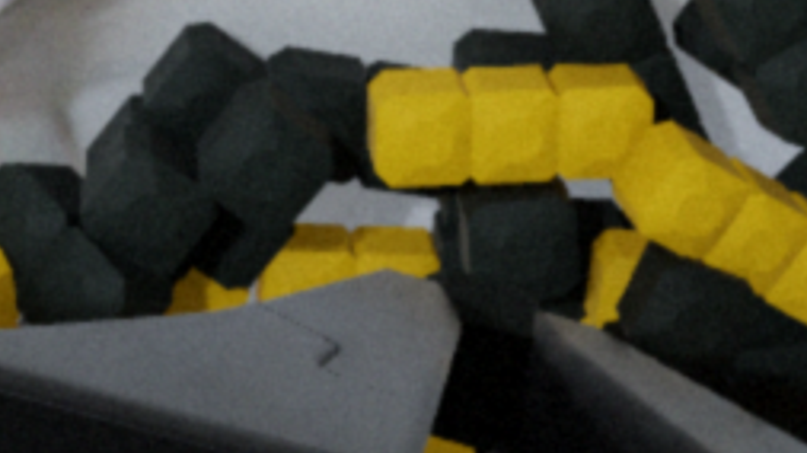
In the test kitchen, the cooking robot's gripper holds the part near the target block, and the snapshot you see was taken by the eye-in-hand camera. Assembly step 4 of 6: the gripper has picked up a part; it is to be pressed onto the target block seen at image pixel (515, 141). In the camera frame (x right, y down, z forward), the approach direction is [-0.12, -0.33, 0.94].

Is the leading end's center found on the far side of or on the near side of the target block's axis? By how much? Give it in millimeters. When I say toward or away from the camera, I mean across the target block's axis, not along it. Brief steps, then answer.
Leading end at (468, 335), target block at (515, 141)
Gap along the axis ≈ 34.6 mm
Pushed straight on, it lands at (410, 142)
Its miss has a component of 33.2 px to the near side
Scale that way ≈ 12.25 px/mm
Offset = 33.2 / 12.25 = 2.7 mm
So: 2.7 mm to the near side

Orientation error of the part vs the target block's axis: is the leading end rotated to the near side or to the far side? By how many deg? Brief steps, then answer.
Leading end at (468, 335)
10 mm back along its center line: (467, 411)
If it were straight, that would be at (489, 404)
The difference has a component of 0.3 px to the far side
At about 14.66 px/mm, that's 0.3 / 14.66 = 0.0 mm
Its back end leans asin(0.0 / 10) = 0° that way
So: 0 degrees

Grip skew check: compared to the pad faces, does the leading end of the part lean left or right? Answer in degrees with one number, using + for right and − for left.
0

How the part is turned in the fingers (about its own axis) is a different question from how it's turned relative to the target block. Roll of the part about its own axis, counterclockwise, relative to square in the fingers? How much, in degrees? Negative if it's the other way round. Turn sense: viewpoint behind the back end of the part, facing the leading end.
-1

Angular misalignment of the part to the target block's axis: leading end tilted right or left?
right

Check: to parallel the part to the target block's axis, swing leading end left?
yes
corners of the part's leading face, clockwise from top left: (425, 261), (552, 298), (511, 409), (386, 373)
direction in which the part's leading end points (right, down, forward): [0.02, -0.37, 0.93]
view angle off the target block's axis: 23 degrees
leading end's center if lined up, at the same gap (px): (590, 333)
